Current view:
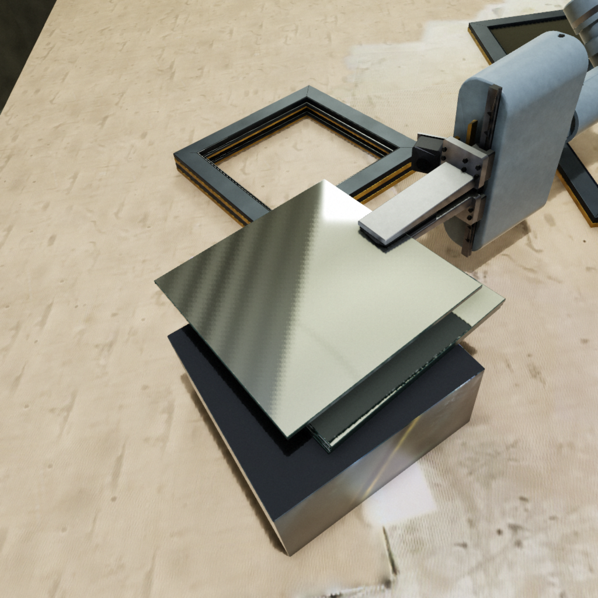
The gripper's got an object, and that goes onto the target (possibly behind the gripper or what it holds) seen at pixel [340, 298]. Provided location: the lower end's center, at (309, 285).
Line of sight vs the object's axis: 42°
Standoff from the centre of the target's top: 20.5 mm
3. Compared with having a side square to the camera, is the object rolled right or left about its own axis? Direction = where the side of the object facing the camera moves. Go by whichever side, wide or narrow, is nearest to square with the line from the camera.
Right
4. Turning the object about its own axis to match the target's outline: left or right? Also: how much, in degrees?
Right, 1°
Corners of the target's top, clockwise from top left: (189, 297), (346, 196), (506, 298), (331, 448)
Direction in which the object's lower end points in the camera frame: [0.12, 0.64, 0.76]
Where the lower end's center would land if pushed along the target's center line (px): (312, 304)
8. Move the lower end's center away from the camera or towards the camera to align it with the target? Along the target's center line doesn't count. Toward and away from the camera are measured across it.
Away
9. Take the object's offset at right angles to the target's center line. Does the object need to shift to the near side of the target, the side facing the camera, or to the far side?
far
